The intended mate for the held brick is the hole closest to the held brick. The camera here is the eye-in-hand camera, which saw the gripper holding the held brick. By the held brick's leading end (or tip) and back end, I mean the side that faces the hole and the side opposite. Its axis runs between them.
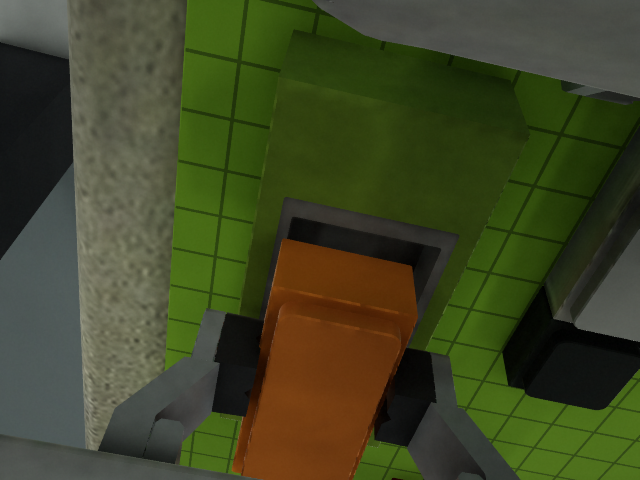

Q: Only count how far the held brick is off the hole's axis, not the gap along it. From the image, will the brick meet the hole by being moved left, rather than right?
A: No
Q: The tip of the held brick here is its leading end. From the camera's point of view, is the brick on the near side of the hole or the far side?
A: The far side.
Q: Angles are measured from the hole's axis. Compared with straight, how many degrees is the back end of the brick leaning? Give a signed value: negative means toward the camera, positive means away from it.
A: -6°
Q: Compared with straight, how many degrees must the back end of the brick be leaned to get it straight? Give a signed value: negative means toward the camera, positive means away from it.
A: +6°
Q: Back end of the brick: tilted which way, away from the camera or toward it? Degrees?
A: Toward the camera, 6°
